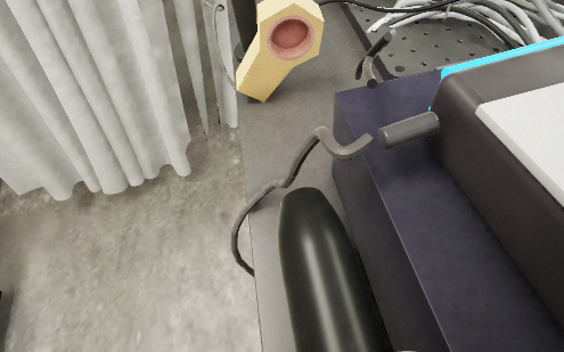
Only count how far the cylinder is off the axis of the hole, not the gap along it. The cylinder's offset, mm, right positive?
-15.2 mm

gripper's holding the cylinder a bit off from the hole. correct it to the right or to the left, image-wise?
to the right

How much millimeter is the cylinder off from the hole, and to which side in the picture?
15.2 mm to the left

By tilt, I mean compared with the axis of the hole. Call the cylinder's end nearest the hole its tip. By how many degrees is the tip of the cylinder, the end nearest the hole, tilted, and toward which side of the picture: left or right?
3.7° to the left

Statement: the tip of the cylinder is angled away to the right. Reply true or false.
false

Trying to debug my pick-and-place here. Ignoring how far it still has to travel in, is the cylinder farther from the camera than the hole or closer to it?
Closer

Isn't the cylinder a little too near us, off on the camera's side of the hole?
Yes
